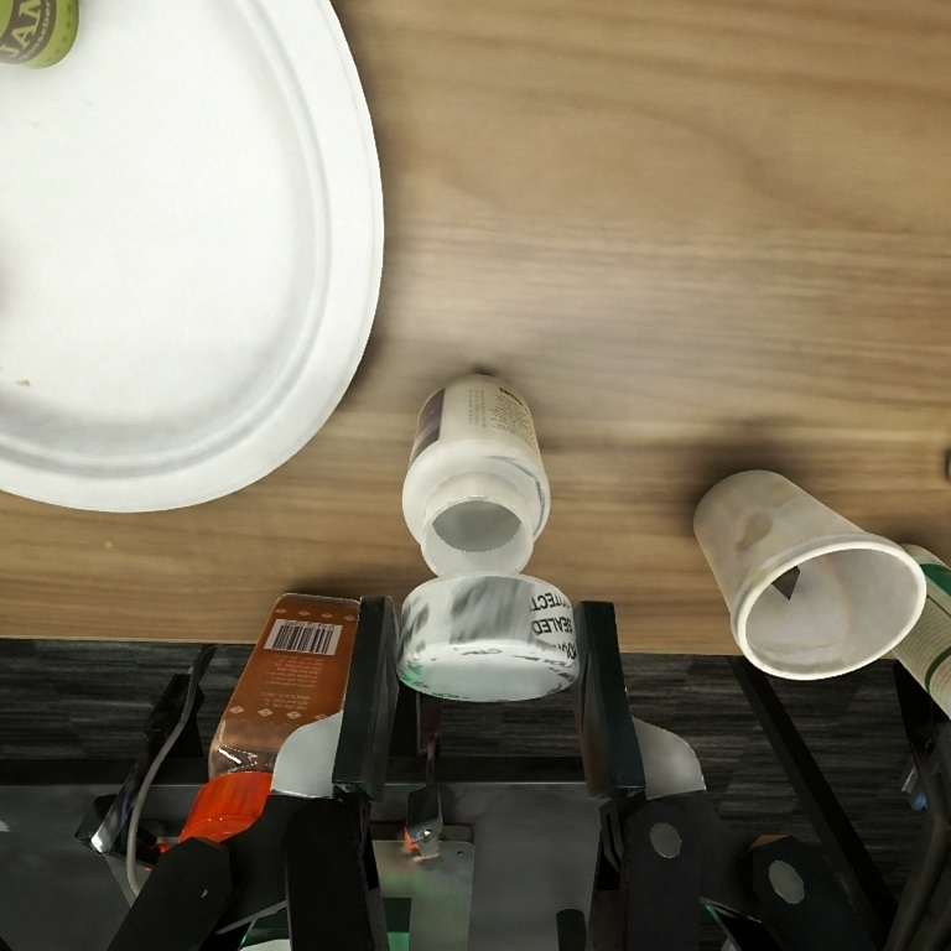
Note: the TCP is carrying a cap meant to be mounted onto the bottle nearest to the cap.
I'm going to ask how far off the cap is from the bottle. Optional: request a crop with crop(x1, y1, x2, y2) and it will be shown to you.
crop(360, 460, 700, 800)
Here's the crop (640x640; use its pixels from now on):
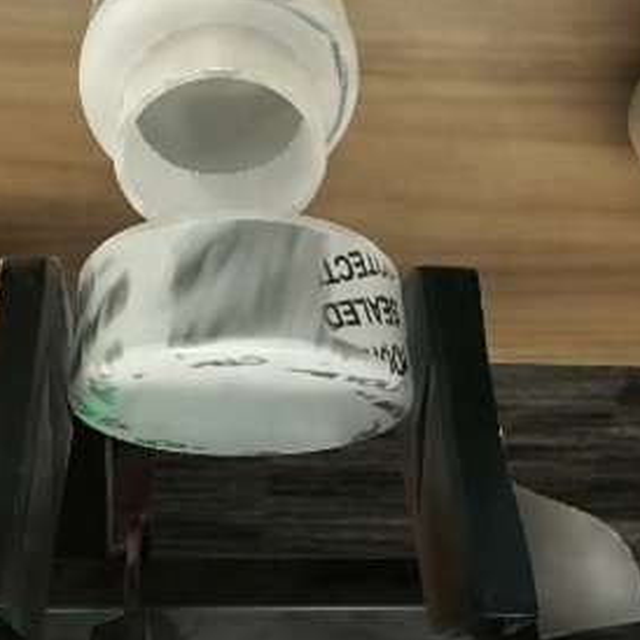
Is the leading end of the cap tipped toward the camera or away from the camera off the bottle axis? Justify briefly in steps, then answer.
If it were straight, the cap would be seen about 42° from end-on
It's seen about 66° from end-on
Its back end leans 66 - 42 = 24° away from the camera, so its leading end points toward the camera
So: toward
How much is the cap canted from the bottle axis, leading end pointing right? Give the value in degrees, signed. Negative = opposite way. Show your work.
Leading end at (237, 277)
10 mm back along its center line: (238, 356)
If it were straight, that would be at (240, 336)
The difference has a component of 2.3 px left
At about 8.57 px/mm, that's 2.3 / 8.57 = 0.3 mm
Its back end leans asin(0.3 / 10) = 2° that way, so its leading end points right
So: +2
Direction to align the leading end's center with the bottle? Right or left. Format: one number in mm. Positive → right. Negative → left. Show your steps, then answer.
Leading end at (237, 277), bottle at (220, 160)
Gap along the axis ≈ 25.5 mm
Pushed straight on, it lands at (233, 157)
Its miss has a component of 13.2 px right
Scale that way ≈ 6.83 px/mm
Offset = 13.2 / 6.83 = 1.9 mm
So: -1.9
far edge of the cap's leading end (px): (240, 334)
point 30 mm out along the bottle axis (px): (223, 306)
